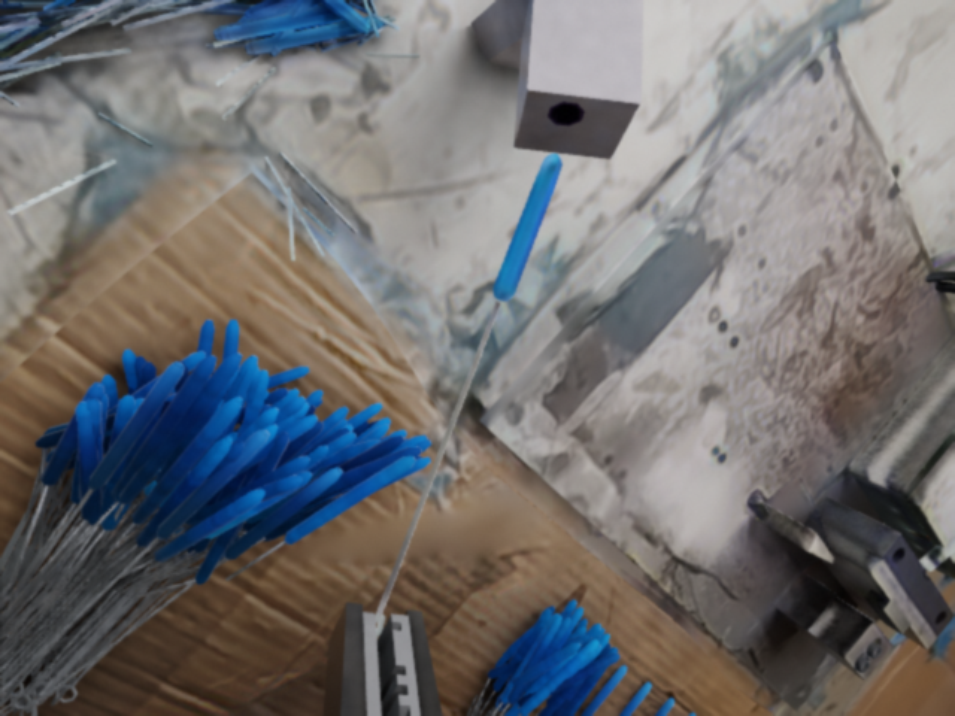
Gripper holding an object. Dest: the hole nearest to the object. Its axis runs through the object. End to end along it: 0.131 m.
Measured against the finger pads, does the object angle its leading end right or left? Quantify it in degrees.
right, 8°

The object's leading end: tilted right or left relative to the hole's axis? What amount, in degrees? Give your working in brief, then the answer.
Leading end at (555, 156)
50 mm back along its center line: (492, 320)
If it were straight, that would be at (545, 331)
The difference has a component of 53.4 px left
At about 3.95 px/mm, that's 53.4 / 3.95 = 13.5 mm
Its back end leans asin(13.5 / 50) = 16° that way, so its leading end points right
=> right, 16°

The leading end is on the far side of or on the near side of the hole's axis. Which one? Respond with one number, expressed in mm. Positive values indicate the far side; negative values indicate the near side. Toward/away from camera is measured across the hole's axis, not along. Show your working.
Leading end at (555, 156), hole at (566, 114)
Gap along the axis ≈ 12.1 mm
Pushed straight in, it lands at (557, 118)
Its miss has a component of 3.8 px to the far side
Scale that way ≈ 2.38 px/mm
Offset = 3.8 / 2.38 = 1.6 mm
=> 1.6

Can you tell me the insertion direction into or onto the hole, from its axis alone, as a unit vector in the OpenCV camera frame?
[0.08, -0.97, 0.23]

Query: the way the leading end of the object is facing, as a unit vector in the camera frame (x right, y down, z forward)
[0.35, -0.91, 0.22]

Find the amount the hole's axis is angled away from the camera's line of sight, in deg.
53°

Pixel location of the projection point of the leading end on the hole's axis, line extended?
(563, 153)
